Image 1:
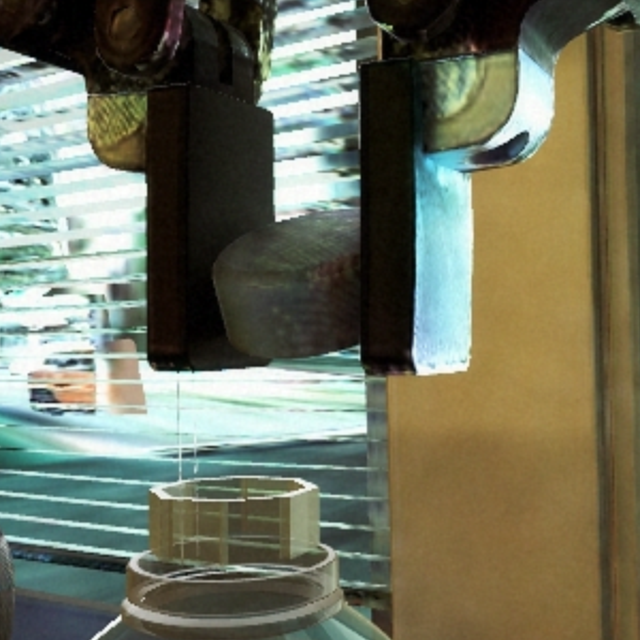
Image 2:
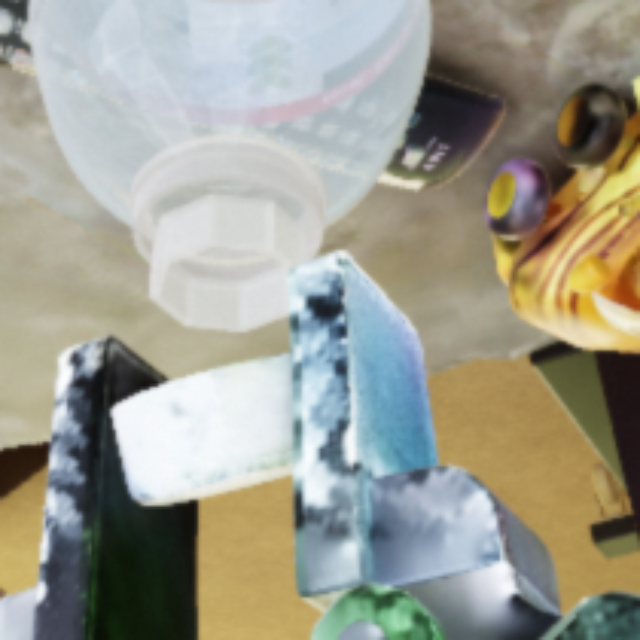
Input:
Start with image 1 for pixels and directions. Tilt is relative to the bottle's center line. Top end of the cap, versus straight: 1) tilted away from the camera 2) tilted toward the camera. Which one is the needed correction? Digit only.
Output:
1

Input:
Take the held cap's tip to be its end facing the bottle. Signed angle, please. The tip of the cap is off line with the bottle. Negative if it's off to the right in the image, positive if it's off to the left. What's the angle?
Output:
-14°

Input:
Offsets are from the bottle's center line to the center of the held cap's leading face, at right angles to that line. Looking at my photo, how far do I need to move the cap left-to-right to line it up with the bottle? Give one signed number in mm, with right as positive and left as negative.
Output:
-12.0 mm

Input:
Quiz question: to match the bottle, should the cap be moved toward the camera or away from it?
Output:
Toward it

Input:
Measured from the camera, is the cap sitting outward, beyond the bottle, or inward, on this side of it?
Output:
Outward

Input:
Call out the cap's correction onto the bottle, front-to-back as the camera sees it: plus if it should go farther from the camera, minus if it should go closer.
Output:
-6.0 mm
